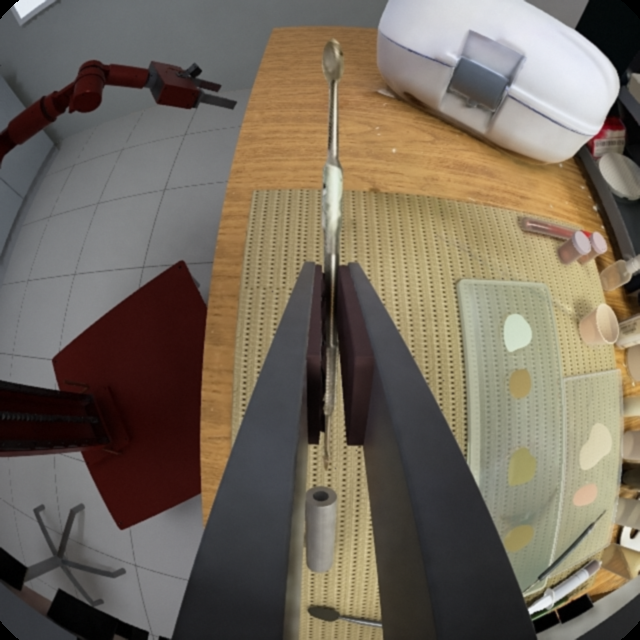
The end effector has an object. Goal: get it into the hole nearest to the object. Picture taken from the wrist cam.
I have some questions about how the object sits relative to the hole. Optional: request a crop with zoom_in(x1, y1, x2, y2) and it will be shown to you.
zoom_in(260, 420, 380, 540)
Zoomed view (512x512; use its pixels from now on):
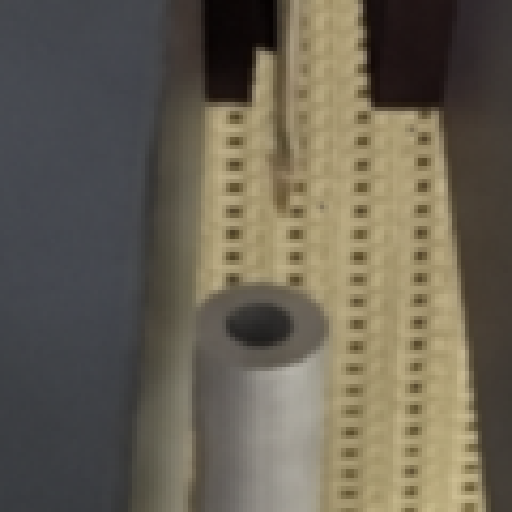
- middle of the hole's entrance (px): (259, 324)
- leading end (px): (281, 216)
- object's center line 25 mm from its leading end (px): (286, 53)
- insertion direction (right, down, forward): [-0.01, 0.99, 0.17]
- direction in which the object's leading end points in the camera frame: [-0.01, 0.93, 0.37]
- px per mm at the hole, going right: 8.5
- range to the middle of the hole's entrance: 16.1 cm
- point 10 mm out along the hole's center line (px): (260, 263)
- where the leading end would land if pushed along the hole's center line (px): (277, 347)

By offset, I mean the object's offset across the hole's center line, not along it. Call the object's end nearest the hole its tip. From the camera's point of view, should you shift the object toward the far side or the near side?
The far side

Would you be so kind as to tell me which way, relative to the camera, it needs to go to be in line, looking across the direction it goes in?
Away from the camera

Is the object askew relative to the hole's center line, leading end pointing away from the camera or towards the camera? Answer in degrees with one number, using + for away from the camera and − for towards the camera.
12

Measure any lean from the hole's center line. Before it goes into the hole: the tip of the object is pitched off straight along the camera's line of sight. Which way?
Away from the lens
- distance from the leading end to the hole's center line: 4.6 mm
